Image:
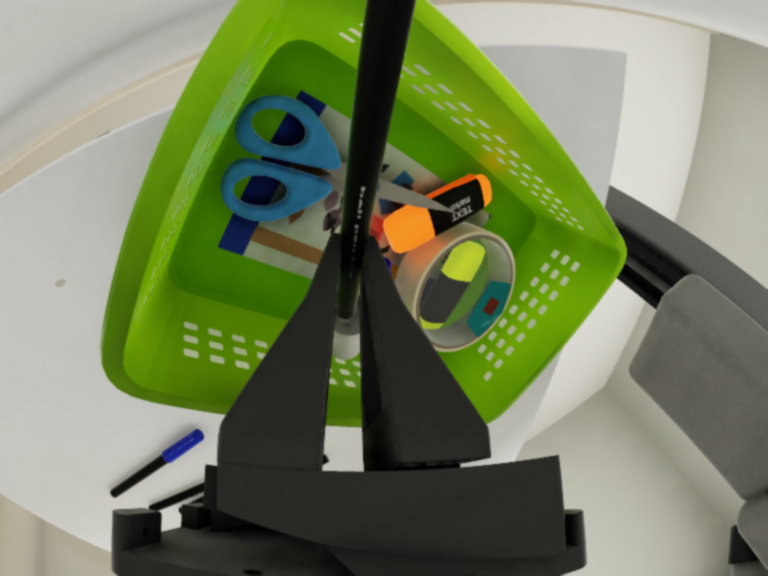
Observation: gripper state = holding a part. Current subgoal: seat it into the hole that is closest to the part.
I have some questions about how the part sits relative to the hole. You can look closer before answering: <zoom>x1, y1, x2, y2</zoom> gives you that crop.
<zoom>300, 250, 400, 350</zoom>
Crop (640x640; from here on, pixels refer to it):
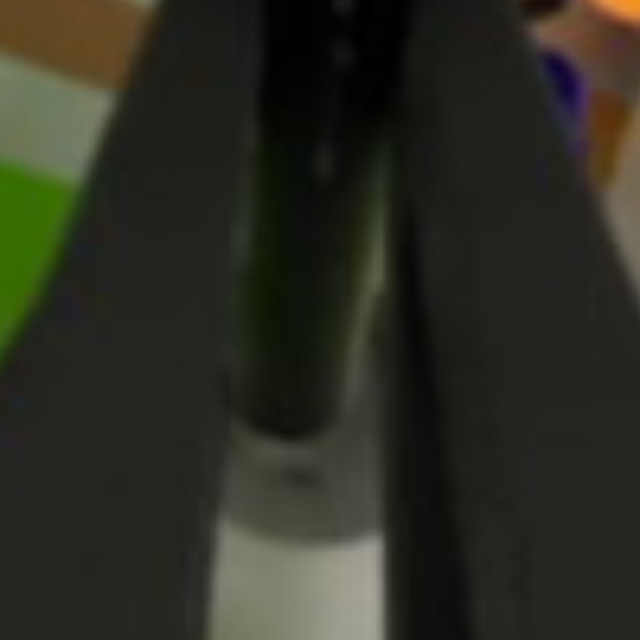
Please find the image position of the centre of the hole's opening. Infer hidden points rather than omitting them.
(312, 408)
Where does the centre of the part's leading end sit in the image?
(287, 386)
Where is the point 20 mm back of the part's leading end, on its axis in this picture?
(304, 241)
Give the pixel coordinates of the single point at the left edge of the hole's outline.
(233, 395)
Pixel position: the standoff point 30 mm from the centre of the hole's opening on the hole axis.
(345, 223)
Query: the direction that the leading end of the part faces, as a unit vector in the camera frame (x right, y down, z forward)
[-0.15, 0.51, 0.85]
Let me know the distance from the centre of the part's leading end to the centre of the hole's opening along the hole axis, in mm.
1.3 mm
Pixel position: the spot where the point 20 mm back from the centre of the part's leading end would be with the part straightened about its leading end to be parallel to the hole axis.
(304, 267)
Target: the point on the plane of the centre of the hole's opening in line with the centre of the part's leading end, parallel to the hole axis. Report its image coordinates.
(286, 393)
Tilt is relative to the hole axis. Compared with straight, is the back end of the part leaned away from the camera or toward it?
Away from the camera
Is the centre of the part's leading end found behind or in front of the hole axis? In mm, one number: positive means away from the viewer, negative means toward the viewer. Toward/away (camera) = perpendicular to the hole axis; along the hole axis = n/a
+0.8
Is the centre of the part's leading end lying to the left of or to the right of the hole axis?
Left
